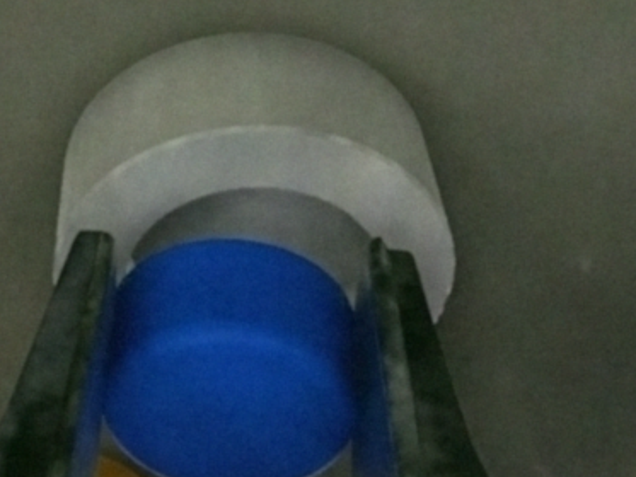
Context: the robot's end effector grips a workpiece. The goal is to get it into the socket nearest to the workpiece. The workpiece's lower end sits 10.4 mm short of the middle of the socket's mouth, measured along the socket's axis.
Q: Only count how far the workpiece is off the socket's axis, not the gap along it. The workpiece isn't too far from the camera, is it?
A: No, it isn't.
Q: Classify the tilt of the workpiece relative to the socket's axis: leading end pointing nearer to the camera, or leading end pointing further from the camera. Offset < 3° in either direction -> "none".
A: none
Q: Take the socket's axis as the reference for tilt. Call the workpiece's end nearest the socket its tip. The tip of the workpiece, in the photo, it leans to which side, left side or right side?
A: right
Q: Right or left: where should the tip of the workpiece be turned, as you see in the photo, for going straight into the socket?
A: left
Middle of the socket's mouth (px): [253, 282]
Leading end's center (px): [231, 325]
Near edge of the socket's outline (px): [247, 187]
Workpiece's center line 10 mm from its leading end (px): [228, 395]
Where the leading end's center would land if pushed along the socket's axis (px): [227, 261]
